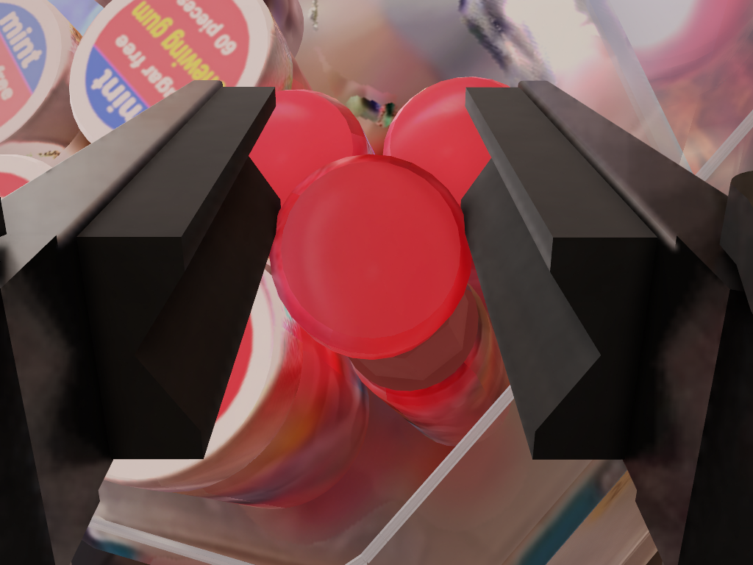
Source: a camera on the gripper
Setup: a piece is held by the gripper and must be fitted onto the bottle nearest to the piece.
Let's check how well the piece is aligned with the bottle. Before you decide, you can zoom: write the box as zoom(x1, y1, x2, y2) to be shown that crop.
zoom(230, 120, 520, 410)
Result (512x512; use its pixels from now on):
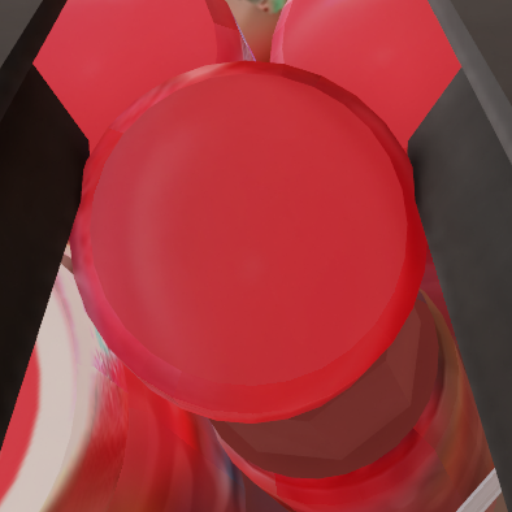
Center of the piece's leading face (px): (248, 265)
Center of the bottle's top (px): (278, 305)
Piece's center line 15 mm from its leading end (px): (248, 237)
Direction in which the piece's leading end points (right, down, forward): [-0.01, 0.14, 0.99]
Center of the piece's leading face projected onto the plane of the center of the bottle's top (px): (265, 289)
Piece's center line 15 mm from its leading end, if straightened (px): (205, 205)
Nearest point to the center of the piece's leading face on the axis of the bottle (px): (262, 282)

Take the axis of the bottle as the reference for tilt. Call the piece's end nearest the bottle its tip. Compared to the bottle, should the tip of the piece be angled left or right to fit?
Right.

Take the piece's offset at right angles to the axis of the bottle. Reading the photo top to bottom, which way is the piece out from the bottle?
Toward the top

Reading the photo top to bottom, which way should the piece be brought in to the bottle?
Toward the bottom

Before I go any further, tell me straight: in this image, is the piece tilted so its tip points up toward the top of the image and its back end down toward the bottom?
Yes

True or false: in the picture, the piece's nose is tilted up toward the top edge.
True
